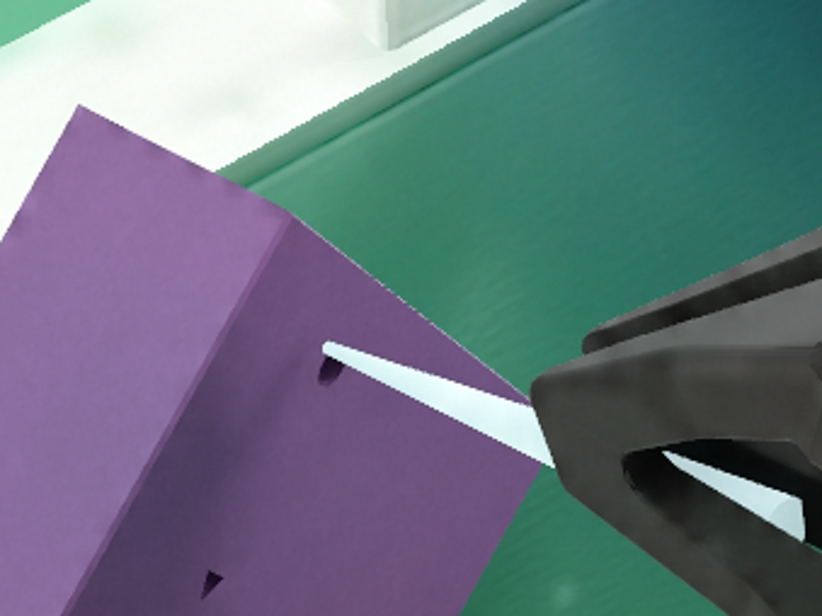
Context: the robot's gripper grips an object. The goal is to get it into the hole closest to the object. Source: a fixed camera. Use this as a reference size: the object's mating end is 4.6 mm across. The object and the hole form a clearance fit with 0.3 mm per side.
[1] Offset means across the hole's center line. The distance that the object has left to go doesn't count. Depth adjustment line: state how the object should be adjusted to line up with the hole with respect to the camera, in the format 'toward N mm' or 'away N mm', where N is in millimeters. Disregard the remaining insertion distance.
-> away 9.3 mm
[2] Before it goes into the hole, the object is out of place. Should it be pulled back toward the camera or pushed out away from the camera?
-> Pushed out
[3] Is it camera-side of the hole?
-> Yes.
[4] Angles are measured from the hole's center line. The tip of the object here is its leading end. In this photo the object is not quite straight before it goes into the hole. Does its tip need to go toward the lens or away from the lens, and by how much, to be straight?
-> Toward the lens, 9.4°
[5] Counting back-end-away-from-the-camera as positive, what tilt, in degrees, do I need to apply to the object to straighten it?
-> 9.4 degrees
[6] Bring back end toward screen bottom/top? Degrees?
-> Toward screen bottom, 4.1°
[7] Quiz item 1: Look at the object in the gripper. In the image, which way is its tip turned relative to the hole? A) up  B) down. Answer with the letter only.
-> B
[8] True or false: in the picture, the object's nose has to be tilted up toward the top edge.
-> True
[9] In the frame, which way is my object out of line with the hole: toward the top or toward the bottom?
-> top
